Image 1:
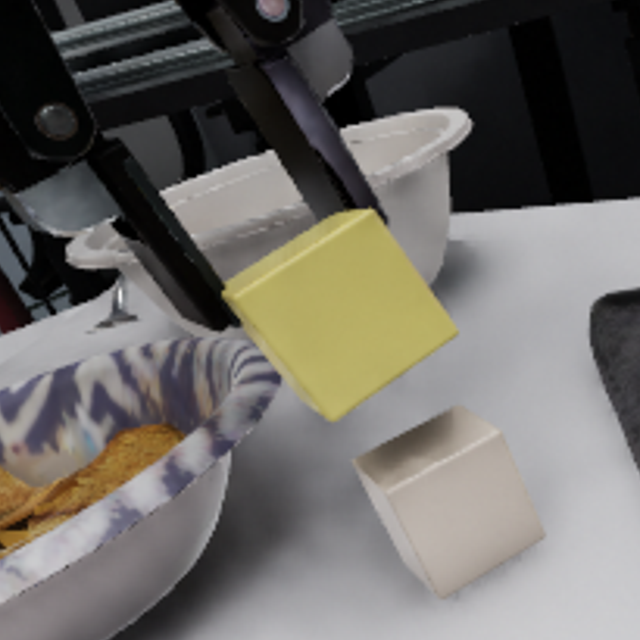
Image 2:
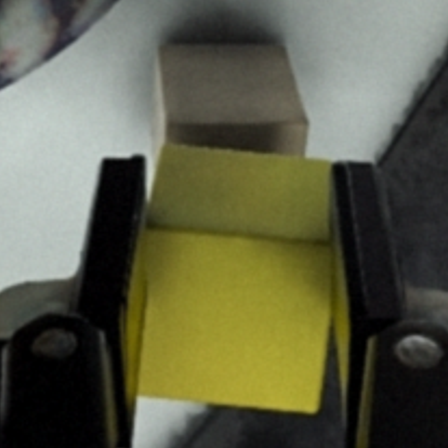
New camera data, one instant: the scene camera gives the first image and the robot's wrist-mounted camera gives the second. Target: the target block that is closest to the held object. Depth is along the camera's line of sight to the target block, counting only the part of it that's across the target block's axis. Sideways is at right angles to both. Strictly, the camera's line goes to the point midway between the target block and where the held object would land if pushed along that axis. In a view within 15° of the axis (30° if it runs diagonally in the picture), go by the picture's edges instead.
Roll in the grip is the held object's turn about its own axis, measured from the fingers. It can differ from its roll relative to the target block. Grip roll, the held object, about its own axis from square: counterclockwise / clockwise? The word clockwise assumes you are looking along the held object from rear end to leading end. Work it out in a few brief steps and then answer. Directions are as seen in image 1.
Across its leading end, its midline runs from (316,413) to (439,327)
Square in the fingers, that would run from (318,414) to (436,327)
So it's rolled about 6° clockwise
Final answer: Clockwise
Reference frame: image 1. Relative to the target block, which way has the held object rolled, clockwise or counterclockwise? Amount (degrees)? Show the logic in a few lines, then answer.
Across its leading end, its midline runs from (316,413) to (439,327)
Matched to the target block, that would run from (317,413) to (438,327)
So it's rolled about 1° clockwise
Final answer: Clockwise, 1°
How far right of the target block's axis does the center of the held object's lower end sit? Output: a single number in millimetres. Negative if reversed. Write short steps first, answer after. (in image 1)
Leading end at (379,369), target block at (424,443)
Gap along the axis ≈ 18.3 mm
Pushed straight on, it lands at (412,446)
Its miss has a component of 11.5 px left
Scale that way ≈ 4.91 px/mm
Offset = 11.5 / 4.91 = 2.3 mm
Final answer: -2.3
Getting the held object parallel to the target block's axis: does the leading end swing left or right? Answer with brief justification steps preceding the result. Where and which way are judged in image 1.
Leading end at (379,369)
20 mm back along its center line: (319,284)
If it were straight, that would be at (339,277)
The difference has a component of 20.9 px left
At about 5.38 px/mm, that's 20.9 / 5.38 = 3.9 mm
Its rear end leans asin(3.9 / 20) = 11° that way, so its leading end points right
Final answer: Left
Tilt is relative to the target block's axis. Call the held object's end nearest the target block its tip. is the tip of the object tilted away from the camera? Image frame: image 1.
no
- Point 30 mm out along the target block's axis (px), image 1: (368,314)
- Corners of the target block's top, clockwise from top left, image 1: (348,459), (459,401), (503,427), (384,492)
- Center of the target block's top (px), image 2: (233,172)
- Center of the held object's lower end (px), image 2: (238,227)
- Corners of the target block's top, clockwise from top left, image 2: (164,122), (311,121), (298,220), (157,222)
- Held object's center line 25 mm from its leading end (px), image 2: (238,309)
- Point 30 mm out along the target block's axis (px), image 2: (260,280)
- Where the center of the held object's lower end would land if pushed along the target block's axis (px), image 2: (223,165)
